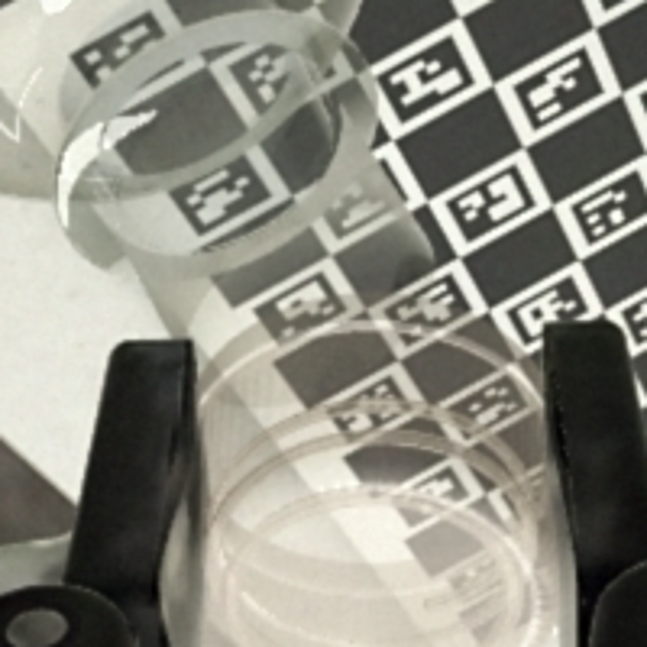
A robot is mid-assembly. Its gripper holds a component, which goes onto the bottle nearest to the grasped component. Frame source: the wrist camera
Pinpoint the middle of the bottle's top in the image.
x=227, y=167
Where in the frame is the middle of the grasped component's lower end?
x=371, y=434
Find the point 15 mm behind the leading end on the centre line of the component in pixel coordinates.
x=372, y=564
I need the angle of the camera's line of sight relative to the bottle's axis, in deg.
50 degrees
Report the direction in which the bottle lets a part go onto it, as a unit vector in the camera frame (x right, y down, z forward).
[-0.44, -0.68, 0.58]
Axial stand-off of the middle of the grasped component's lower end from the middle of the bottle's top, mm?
30.4 mm
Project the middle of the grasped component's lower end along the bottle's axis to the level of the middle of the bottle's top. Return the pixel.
x=231, y=191
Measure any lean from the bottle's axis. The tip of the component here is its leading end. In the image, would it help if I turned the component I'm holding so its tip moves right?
No
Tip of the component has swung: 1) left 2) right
2
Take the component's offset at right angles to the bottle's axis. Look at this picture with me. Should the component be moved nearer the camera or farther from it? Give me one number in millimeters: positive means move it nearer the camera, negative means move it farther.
+3.2 mm
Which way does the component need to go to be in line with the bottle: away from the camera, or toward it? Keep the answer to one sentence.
It needs to go toward the camera.
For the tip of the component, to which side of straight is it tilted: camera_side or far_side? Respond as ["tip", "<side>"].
["tip", "far_side"]
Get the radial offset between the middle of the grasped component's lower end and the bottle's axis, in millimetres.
3.3 mm
